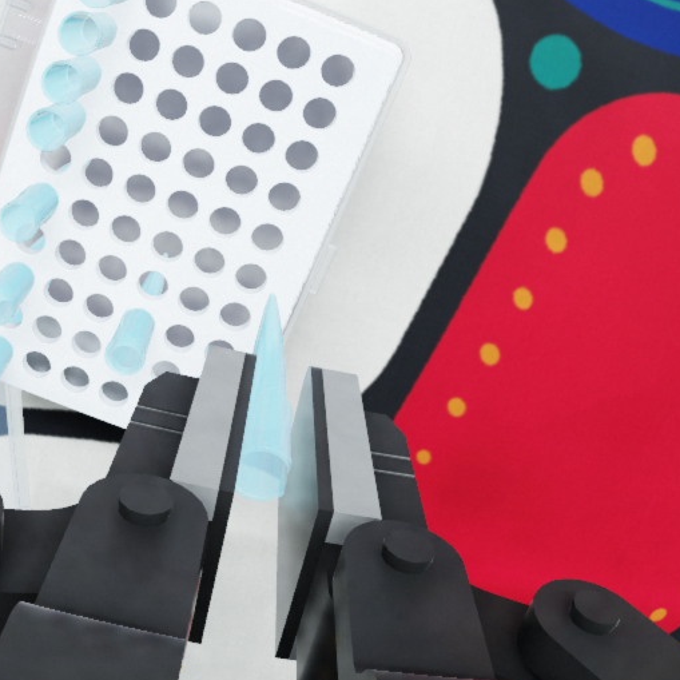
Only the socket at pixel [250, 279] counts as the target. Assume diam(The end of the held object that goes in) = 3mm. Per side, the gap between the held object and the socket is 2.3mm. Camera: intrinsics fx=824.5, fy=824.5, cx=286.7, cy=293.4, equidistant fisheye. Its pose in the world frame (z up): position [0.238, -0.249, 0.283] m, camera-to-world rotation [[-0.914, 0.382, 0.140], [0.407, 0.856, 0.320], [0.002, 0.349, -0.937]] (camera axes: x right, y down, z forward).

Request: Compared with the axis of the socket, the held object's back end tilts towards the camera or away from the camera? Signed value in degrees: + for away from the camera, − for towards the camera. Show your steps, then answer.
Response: Leading end at x=272, y=296
50 mm back along its center line: x=265, y=404
If it were straight, that would be at x=268, y=405
The difference has a component of 0.3 px towards the camera
At about 5.45 px/mm, that's 0.3 / 5.45 = 0.1 mm
Its back end leans asin(0.1 / 50) = 0° that way
Answer: 0
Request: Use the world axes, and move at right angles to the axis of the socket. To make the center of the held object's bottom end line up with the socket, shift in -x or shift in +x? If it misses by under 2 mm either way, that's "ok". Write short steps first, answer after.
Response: Move right ≈ -5.2 mm, along [-0.87, 0.48, 0.00]
Move away from the camera ≈ 2.2 mm, along [0.48, 0.87, 0.00]
x: -5.2 × -0.87 + 2.2 × 0.48 = 5.6 mm
Answer: +x
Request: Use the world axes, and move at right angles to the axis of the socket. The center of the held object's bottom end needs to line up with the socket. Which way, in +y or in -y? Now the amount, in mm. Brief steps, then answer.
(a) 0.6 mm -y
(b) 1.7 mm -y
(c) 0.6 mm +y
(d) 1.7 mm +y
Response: Move right ≈ -5.2 mm, along [-0.87, 0.48, 0.00]
Move away from the camera ≈ 2.2 mm, along [0.48, 0.87, 0.00]
y: -5.2 × 0.48 + 2.2 × 0.87 = -0.6 mm
Answer: a
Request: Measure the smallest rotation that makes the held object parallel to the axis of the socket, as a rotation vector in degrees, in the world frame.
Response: [0, 0, 0]
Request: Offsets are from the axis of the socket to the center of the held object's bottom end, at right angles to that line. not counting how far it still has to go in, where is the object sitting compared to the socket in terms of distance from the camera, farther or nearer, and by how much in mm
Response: nearer, 2.2 mm
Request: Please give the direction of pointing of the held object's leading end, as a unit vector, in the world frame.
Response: [-0.01, 0.01, -1.00]
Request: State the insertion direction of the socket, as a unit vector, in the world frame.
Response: [0.00, 0.00, -1.00]
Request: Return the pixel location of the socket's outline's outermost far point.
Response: x=249, y=294
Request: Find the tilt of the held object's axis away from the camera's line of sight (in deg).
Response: 21°
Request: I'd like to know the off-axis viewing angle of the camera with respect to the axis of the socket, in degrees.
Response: 20°
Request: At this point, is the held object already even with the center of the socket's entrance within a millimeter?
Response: No
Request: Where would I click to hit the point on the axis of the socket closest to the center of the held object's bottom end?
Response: x=247, y=303
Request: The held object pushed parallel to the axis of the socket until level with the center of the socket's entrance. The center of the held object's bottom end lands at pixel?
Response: x=273, y=272
